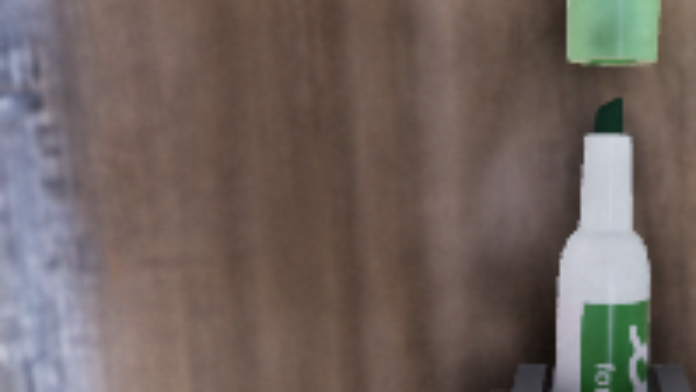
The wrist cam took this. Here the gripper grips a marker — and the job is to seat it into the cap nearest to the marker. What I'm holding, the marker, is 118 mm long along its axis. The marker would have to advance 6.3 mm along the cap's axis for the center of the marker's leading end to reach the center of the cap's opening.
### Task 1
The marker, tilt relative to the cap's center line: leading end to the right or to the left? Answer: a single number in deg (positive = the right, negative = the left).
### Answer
1

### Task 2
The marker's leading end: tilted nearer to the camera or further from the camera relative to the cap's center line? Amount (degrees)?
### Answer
further, 1°

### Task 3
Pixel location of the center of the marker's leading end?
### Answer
x=613, y=97

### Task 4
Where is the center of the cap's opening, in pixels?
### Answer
x=612, y=61

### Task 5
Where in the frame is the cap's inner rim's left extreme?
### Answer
x=585, y=61

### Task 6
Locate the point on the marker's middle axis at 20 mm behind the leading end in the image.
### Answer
x=610, y=211

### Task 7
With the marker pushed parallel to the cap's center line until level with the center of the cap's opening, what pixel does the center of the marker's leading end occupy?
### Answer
x=614, y=60
